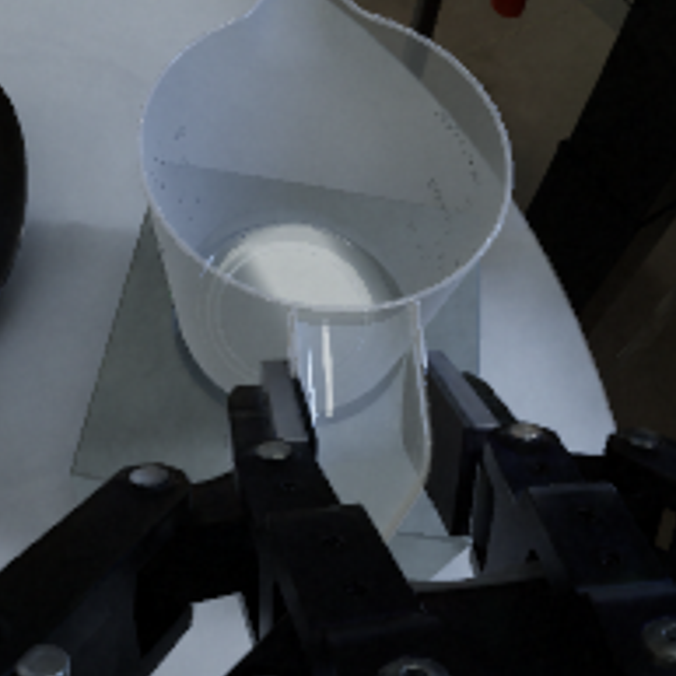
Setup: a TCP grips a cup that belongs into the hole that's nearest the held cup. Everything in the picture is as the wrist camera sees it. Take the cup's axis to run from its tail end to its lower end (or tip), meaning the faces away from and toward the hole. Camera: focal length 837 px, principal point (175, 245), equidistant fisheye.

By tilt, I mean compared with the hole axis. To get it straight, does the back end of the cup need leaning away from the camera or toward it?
Away from the camera
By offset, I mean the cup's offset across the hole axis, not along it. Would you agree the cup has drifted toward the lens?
Yes
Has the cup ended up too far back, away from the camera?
No
